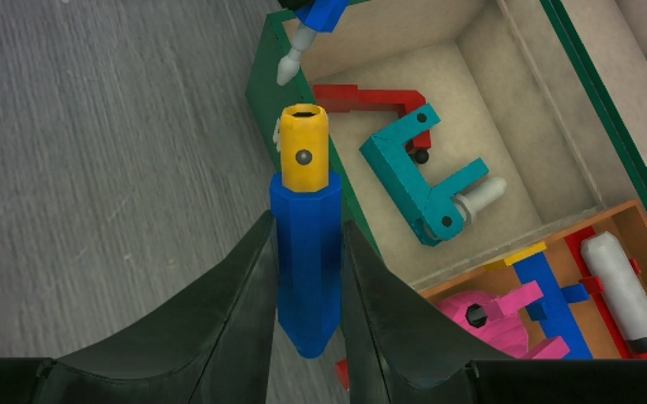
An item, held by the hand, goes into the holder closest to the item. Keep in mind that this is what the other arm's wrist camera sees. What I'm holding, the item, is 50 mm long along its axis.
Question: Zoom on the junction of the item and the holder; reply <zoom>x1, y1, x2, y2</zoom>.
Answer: <zoom>170, 0, 380, 210</zoom>
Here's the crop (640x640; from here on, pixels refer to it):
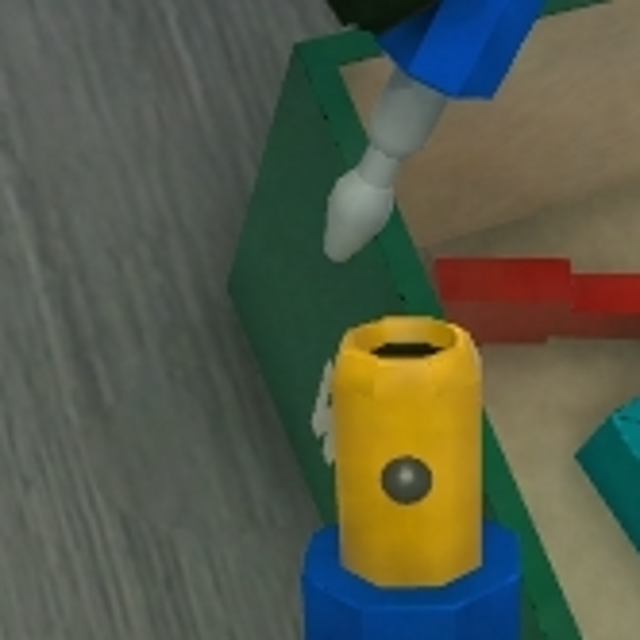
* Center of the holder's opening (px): (406, 340)
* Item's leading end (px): (333, 256)
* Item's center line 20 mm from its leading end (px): (452, 24)
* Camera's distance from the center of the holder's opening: 13.5 cm
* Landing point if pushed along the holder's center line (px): (338, 326)
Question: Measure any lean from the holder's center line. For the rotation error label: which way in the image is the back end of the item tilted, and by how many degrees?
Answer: Right, 28°
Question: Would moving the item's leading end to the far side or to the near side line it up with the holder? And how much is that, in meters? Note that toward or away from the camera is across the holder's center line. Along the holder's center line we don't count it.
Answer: Near side, 0.0038 m
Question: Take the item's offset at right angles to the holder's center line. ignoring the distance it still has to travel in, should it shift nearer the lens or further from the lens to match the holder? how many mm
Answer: nearer the lens, 3.8 mm
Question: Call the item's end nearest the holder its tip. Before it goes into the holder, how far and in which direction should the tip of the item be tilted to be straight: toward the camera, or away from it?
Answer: 14° toward the camera
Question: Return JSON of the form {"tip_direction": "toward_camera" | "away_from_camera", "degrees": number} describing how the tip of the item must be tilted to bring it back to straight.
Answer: {"tip_direction": "toward_camera", "degrees": 14}
